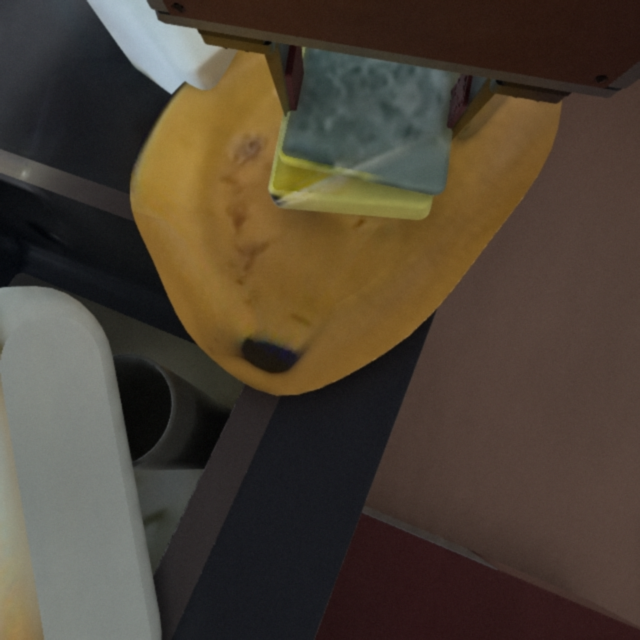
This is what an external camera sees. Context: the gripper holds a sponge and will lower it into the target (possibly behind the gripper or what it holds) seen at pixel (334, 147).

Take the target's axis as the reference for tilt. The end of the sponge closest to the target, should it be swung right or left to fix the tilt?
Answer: It should be swung left.

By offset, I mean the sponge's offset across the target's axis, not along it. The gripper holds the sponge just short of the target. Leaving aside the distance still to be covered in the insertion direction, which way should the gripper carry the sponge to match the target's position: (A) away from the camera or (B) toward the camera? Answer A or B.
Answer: B

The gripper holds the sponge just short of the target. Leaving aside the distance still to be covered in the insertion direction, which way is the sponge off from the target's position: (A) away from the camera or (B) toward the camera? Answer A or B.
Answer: A

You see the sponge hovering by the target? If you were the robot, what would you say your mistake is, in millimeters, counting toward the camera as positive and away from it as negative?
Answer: -12.6 mm

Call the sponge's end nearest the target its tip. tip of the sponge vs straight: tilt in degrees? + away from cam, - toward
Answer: +7°

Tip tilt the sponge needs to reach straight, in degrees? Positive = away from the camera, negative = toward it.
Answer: -7°

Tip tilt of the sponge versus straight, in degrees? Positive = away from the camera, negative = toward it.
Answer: +7°

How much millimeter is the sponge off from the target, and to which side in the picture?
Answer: 18.5 mm to the right

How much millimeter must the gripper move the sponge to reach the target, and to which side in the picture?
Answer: 18.5 mm to the left

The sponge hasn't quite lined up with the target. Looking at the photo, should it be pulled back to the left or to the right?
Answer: It should be pulled back to the left.
